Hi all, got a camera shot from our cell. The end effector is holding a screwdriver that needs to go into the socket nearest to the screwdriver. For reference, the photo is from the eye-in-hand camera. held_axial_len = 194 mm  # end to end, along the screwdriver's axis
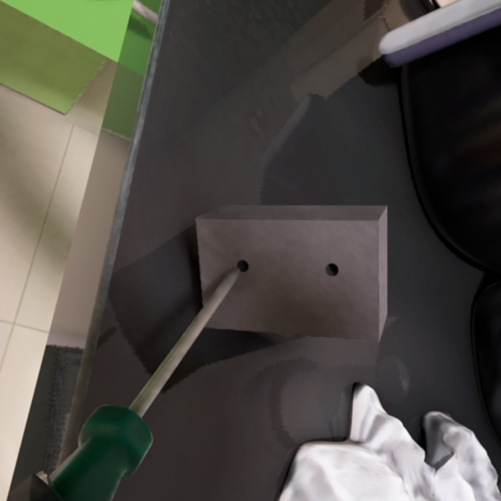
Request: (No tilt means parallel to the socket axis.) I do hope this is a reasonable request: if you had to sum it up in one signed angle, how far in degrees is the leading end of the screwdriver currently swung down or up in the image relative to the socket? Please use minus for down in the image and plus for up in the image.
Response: +9.8°
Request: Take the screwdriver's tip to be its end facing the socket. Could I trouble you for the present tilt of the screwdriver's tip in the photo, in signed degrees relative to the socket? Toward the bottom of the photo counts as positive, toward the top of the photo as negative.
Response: -9.8°
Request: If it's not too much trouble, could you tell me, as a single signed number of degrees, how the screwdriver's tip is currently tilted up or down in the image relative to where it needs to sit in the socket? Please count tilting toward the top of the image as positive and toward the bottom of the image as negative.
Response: +9.8°
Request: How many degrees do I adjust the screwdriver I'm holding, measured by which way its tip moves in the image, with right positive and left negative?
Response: 2.6°
